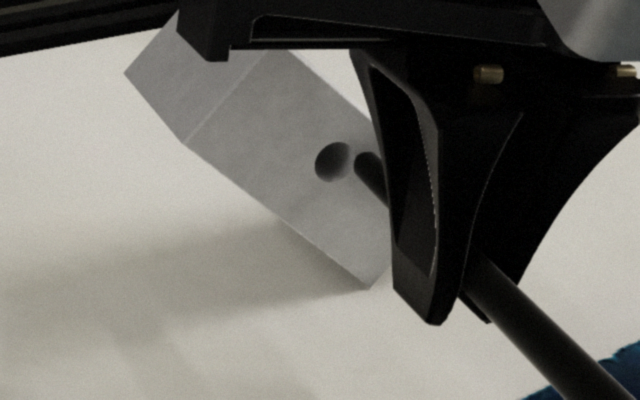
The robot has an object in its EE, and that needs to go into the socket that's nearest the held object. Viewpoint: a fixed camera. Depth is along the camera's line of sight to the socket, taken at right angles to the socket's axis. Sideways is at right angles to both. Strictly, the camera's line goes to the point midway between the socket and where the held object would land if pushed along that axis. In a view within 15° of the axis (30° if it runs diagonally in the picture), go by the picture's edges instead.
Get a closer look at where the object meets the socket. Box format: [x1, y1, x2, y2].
[290, 80, 420, 210]
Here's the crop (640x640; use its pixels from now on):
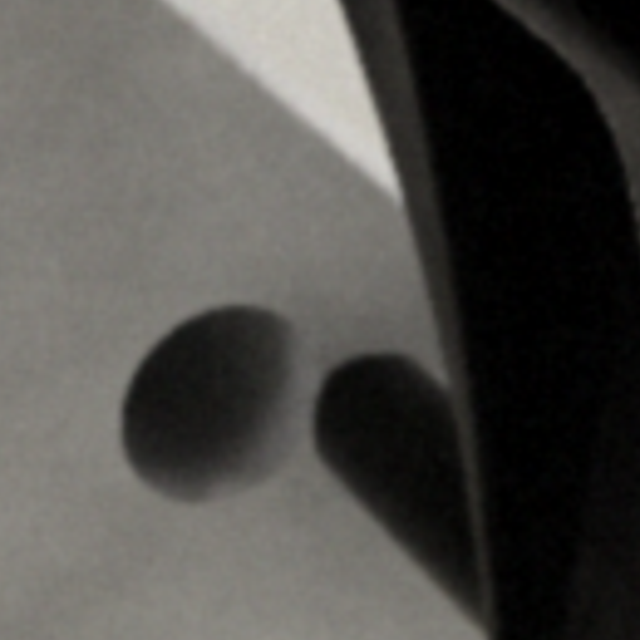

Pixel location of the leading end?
[349, 389]

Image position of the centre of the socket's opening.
[220, 404]

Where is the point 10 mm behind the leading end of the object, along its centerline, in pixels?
[424, 465]

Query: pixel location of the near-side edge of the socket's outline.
[158, 342]

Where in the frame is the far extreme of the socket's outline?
[282, 466]

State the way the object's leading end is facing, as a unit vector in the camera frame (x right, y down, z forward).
[-0.41, -0.45, 0.80]

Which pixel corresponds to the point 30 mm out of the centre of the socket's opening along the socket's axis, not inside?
[448, 638]

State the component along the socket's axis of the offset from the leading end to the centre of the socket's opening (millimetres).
1.9

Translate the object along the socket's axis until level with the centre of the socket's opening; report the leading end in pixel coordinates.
[335, 375]

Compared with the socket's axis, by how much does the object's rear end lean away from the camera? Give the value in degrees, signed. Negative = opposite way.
0
